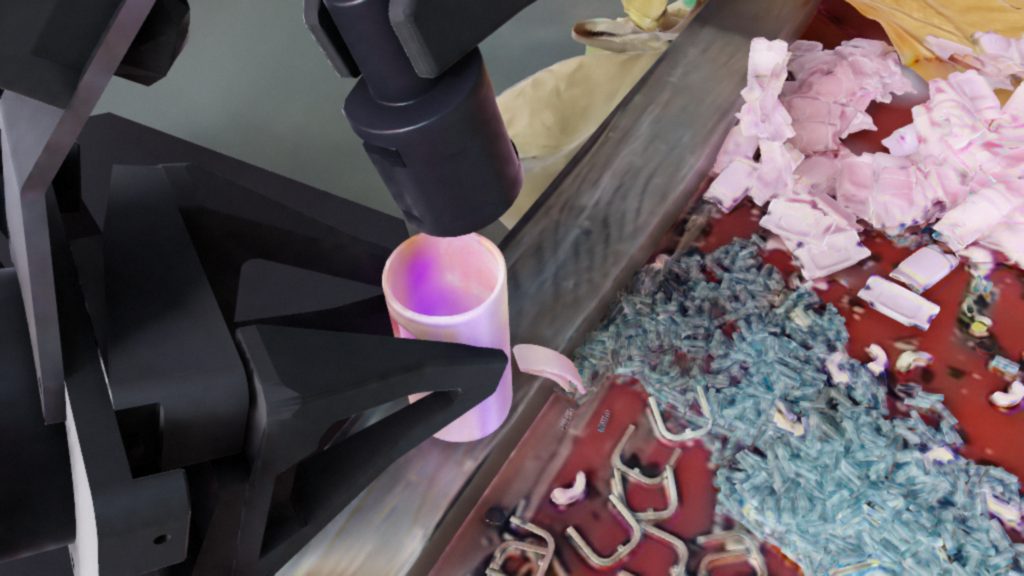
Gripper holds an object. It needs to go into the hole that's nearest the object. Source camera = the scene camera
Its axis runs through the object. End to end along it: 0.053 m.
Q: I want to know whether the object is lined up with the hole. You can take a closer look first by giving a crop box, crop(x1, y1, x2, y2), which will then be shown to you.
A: crop(80, 0, 630, 550)
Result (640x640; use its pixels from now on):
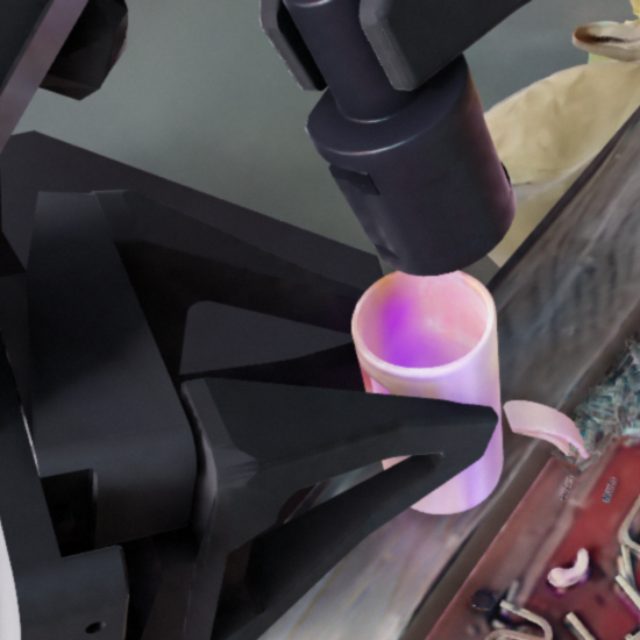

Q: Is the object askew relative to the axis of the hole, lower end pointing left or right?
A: Right

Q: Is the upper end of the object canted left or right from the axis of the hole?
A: Left
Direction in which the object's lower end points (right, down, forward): [0.26, 0.55, 0.79]

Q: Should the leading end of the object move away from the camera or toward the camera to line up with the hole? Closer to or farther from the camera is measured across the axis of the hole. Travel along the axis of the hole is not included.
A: Away
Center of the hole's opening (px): [423, 316]
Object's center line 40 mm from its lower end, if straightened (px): [424, 21]

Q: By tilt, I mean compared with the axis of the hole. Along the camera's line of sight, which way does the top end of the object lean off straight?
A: Toward the camera

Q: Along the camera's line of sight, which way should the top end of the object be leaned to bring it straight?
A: Away from the camera
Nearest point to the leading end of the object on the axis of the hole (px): [407, 200]
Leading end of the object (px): [445, 219]
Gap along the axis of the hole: 33 mm
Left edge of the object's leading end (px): [374, 239]
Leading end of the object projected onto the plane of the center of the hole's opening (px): [456, 334]
